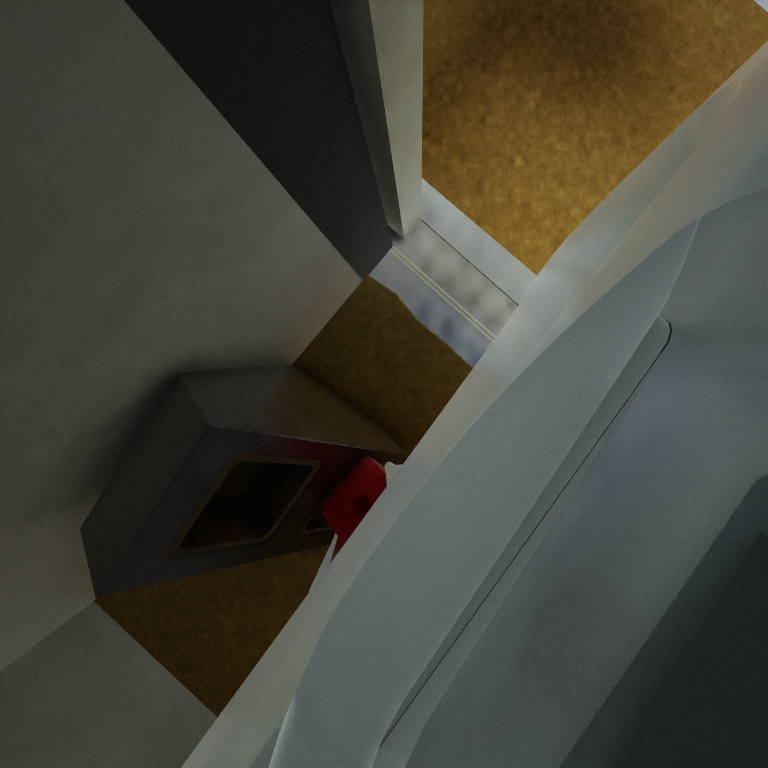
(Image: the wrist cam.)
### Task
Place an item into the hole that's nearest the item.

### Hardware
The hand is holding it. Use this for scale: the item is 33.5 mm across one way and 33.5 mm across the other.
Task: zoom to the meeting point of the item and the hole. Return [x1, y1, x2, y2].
[230, 340, 430, 540]
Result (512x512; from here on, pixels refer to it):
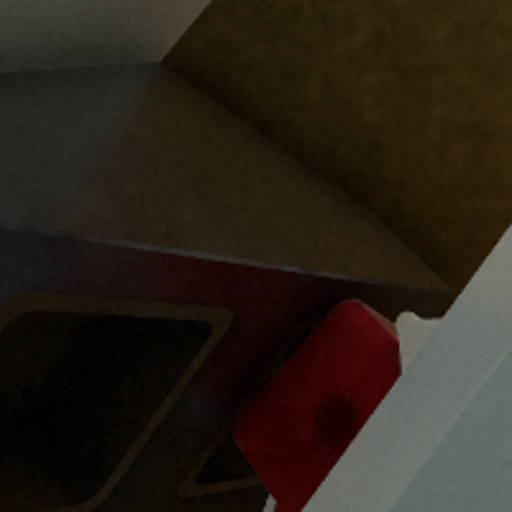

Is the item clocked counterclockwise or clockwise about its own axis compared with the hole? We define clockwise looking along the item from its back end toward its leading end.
clockwise

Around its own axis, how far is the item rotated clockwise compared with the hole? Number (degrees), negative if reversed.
+13

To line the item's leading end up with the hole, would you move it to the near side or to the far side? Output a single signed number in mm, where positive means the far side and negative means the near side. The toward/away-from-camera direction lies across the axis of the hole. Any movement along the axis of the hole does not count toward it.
+12

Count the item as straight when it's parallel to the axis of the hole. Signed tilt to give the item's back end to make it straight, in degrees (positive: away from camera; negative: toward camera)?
+9°

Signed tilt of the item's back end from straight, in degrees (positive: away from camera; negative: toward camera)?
-9°

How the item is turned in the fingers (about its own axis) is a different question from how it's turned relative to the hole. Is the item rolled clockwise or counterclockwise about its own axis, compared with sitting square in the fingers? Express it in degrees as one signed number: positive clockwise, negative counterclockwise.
+6
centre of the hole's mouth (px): (306, 404)
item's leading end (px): (329, 381)
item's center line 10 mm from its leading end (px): (358, 416)
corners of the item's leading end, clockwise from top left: (343, 289), (422, 342), (317, 463), (222, 426)
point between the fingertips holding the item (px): (379, 424)
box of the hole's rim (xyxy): [188, 327, 408, 487]
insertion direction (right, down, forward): [-0.64, -0.54, 0.54]
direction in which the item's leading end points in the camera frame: [-0.59, -0.46, 0.67]
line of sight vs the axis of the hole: 66°
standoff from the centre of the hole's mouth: 5 mm
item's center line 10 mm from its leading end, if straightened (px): (361, 418)
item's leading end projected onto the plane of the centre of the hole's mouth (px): (314, 363)
